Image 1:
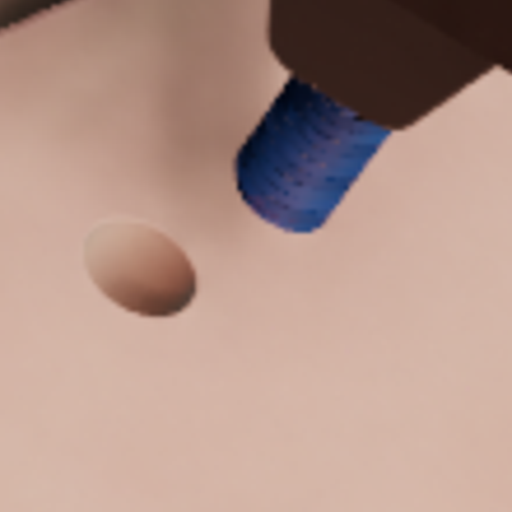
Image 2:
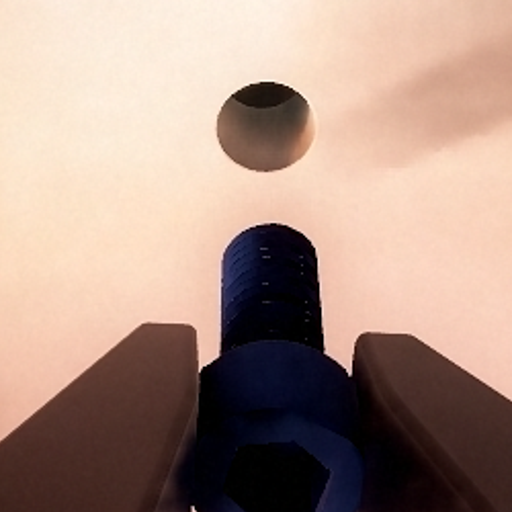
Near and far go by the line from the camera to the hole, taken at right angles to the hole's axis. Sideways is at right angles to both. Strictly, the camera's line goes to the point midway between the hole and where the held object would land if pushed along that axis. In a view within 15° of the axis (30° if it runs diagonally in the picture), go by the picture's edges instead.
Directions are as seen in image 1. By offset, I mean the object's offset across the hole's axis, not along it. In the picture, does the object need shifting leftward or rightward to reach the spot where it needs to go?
It needs shifting leftward.
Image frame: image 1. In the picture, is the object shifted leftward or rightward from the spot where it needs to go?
It's shifted rightward.
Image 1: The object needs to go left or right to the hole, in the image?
Left
